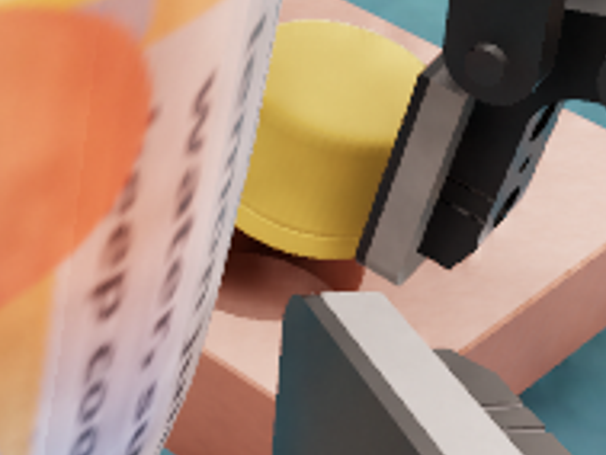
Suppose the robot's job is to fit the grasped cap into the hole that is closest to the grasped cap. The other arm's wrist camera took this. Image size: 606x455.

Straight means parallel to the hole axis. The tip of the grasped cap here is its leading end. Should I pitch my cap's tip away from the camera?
No.
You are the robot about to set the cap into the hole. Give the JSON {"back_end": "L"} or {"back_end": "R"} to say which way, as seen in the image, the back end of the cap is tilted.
{"back_end": "R"}
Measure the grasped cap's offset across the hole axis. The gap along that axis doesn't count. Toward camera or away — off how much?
2.5 mm toward the camera.
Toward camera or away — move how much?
2.5 mm away from the camera.
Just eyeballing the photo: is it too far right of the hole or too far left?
It's too far right.
